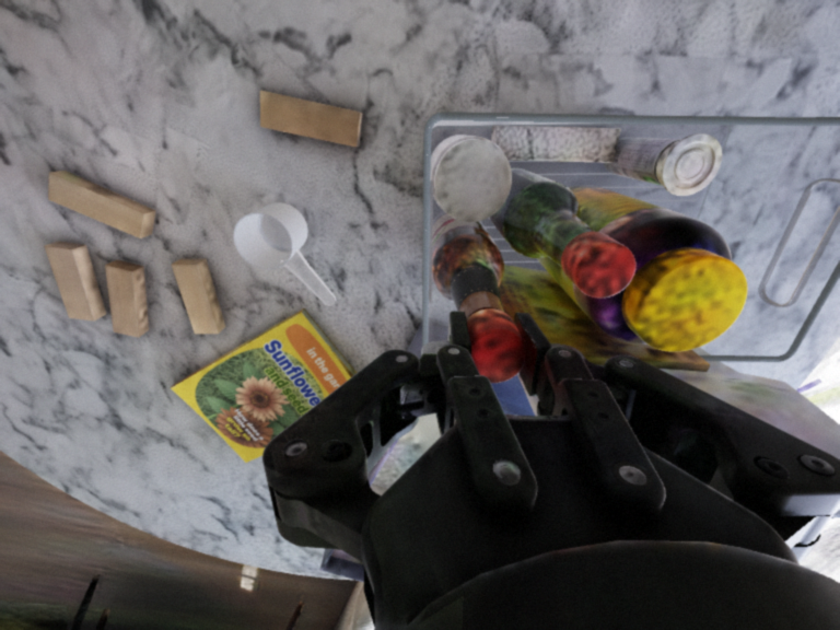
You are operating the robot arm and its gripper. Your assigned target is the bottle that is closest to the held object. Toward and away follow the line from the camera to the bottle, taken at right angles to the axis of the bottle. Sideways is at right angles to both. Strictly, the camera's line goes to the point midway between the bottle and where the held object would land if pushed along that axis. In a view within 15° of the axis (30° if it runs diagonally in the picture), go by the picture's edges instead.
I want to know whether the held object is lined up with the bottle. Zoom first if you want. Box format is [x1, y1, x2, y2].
[430, 280, 540, 390]
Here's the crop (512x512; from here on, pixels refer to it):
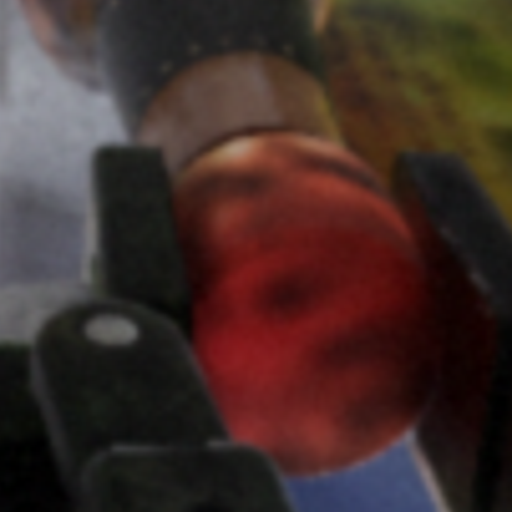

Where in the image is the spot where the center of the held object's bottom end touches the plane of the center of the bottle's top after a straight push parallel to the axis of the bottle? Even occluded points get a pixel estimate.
(260, 220)

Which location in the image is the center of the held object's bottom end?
(271, 251)

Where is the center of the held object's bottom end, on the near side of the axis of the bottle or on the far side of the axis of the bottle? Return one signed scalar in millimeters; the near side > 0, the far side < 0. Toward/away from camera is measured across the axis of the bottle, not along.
-0.1

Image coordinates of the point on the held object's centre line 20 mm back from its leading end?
(306, 351)

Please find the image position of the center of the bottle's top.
(262, 218)

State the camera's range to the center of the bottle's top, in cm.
17.4 cm

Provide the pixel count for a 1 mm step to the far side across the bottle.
8.3

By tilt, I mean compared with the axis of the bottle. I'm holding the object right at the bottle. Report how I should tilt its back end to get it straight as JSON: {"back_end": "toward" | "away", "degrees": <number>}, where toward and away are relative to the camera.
{"back_end": "away", "degrees": 4}

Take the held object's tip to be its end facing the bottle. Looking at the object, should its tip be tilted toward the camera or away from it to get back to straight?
toward

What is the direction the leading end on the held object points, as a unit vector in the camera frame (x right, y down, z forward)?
[0.02, -0.40, 0.92]

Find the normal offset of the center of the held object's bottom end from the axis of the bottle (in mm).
0.3 mm

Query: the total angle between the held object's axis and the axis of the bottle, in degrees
4°
